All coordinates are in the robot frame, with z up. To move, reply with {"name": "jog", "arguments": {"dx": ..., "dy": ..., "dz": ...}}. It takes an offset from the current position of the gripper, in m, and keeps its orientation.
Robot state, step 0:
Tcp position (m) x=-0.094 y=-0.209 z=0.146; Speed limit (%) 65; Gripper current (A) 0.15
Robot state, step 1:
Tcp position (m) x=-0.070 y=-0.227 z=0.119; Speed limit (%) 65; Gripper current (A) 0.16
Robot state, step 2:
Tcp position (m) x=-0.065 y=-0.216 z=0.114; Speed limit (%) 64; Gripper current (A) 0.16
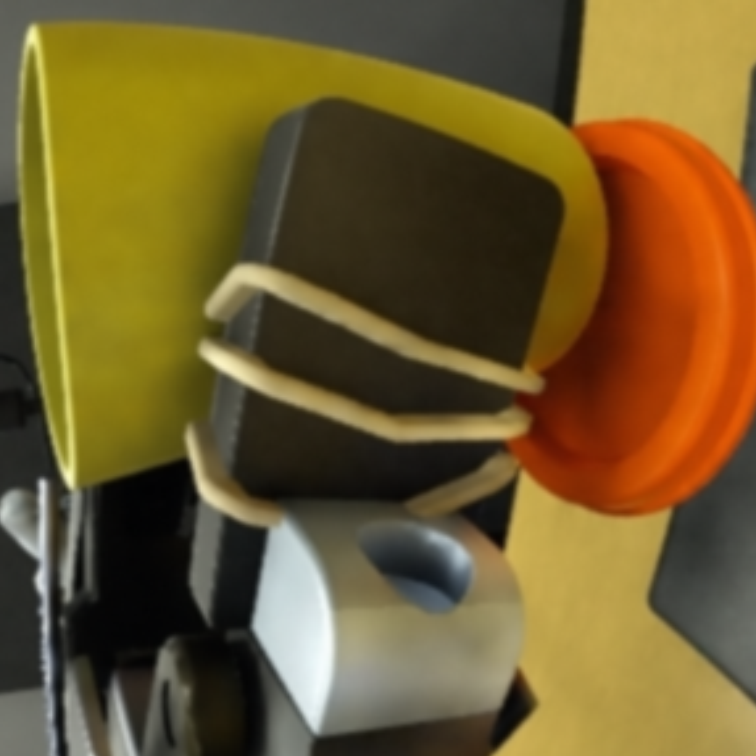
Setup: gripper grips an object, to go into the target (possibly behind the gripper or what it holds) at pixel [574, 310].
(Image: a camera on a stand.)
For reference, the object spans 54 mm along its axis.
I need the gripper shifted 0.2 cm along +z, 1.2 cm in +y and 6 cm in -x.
{"name": "jog", "arguments": {"dx": -0.060, "dy": 0.012, "dz": 0.002}}

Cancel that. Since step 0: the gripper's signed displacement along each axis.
x=0.029 y=-0.007 z=-0.032
